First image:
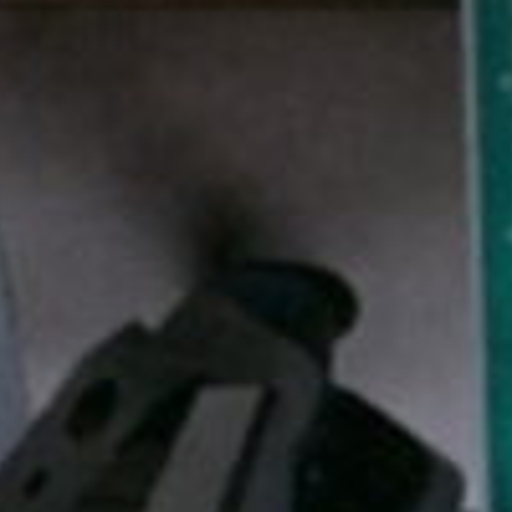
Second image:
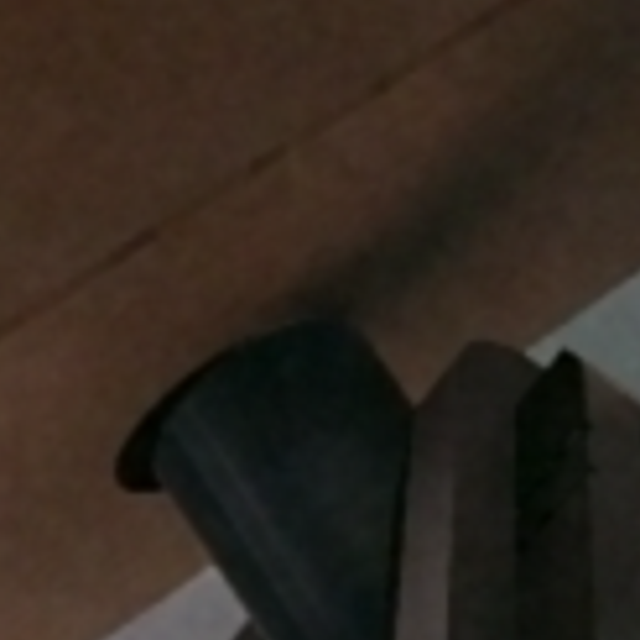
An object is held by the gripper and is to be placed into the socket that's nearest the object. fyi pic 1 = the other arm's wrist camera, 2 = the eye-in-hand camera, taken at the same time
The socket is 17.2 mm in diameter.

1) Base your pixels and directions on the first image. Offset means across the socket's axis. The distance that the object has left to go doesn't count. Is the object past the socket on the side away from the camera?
No
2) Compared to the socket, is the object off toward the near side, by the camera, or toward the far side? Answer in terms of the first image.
Toward the near side, 1.6 mm.
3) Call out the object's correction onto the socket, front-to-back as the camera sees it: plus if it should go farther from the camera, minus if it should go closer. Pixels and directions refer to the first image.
+1.6 mm
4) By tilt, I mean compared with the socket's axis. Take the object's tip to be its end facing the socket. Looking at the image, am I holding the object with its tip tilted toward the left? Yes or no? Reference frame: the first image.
No
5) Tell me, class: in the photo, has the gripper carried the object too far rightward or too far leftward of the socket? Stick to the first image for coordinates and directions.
It has carried it too far leftward.
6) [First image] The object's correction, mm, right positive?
1.8 mm
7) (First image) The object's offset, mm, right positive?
-1.8 mm
